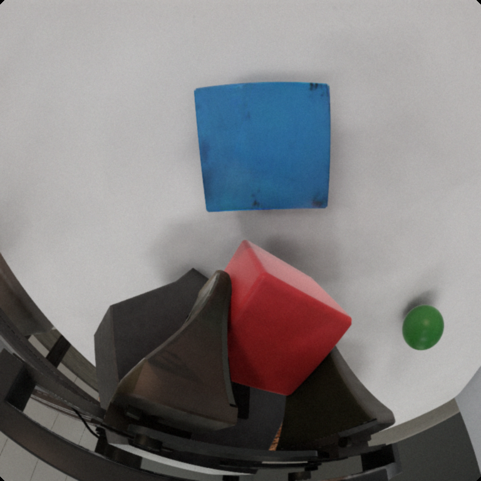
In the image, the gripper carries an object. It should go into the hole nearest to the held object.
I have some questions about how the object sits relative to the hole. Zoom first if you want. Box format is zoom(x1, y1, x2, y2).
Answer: zoom(80, 181, 380, 481)
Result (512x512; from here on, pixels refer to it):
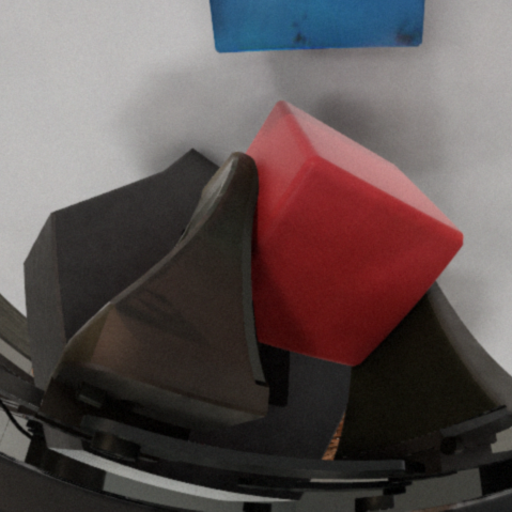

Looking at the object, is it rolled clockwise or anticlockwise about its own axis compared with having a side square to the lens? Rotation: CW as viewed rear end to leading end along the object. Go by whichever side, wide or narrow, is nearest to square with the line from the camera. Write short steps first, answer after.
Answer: Across its leading end, its midline runs from [200, 263] to [336, 314]
Square to the camera, that would run from [211, 244] to [337, 338]
So it's rolled about 30° anticlockwise
So: Anticlockwise

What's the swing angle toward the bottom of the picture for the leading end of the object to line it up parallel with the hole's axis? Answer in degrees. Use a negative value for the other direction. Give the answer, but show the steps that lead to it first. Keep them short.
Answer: Leading end at [273, 293]
30 mm back along its center line: [329, 220]
If it were straight, that would be at [345, 247]
The difference has a component of 32.3 px toward the top of the picture
At about 3.59 px/mm, that's 32.3 / 3.59 = 9.0 mm
Its rear end leans asin(9.0 / 30) = 17° that way, so its leading end points toward the bottom of the picture
So: -17

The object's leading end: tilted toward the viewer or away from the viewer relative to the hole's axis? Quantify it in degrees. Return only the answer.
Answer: 8 deg toward

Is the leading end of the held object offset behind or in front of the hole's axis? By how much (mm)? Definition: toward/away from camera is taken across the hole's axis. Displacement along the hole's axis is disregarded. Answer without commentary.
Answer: 2.3 mm behind

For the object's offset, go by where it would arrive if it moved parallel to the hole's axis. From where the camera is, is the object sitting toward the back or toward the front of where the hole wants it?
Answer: back

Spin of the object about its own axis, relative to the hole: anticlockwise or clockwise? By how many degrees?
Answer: 0 deg

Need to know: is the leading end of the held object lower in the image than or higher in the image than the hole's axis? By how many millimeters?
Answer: 0.6 mm higher

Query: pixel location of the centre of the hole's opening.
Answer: [232, 318]

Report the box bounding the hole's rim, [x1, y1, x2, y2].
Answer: [143, 226, 292, 409]

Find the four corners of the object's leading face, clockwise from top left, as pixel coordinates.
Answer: [203, 220], [319, 271], [356, 370], [197, 324]

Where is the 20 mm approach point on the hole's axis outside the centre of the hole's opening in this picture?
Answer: [271, 296]

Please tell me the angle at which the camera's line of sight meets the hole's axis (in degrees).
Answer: 42

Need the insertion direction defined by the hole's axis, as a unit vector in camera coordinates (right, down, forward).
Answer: [-0.64, 0.65, 0.40]

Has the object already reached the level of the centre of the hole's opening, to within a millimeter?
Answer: No

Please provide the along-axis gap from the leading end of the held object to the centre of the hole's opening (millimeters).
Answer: 19.3
